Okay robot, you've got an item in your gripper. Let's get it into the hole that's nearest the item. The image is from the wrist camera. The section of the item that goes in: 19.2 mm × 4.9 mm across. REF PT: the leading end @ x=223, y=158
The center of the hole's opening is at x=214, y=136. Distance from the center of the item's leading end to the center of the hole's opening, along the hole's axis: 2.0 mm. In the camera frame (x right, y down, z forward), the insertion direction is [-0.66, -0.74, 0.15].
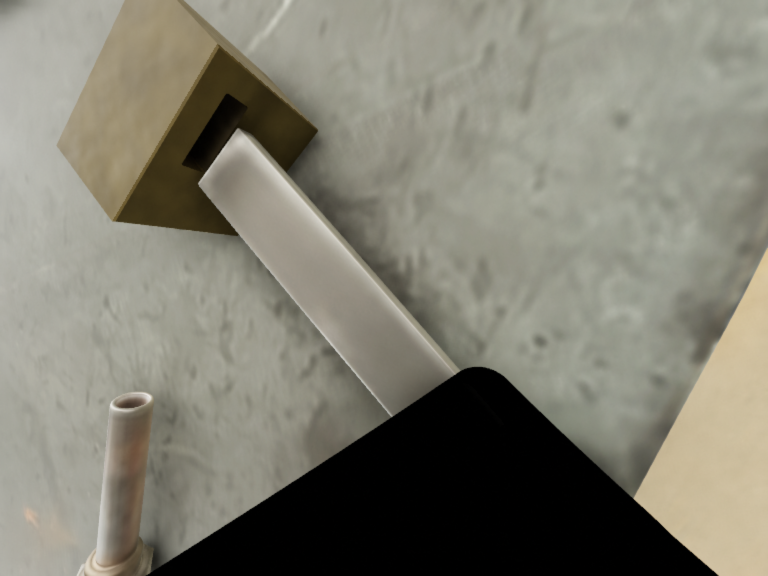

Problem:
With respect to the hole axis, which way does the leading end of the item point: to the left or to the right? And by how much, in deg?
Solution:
0°
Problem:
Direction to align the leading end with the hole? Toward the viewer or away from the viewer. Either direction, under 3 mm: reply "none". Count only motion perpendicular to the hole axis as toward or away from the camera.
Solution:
toward
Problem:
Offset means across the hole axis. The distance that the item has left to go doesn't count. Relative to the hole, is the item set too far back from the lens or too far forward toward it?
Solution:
Too far back from the lens, 4.7 mm.
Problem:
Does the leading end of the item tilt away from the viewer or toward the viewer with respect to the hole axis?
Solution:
toward
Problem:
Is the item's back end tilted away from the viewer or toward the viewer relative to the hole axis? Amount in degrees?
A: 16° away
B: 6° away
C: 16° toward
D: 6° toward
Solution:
B
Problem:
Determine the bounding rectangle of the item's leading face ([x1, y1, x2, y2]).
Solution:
[196, 125, 251, 186]
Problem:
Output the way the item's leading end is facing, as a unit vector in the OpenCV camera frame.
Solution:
[-0.66, -0.75, 0.05]
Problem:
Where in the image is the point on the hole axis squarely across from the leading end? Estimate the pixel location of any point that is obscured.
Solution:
x=219, y=141
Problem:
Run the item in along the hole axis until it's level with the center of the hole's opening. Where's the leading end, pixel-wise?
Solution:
x=219, y=153
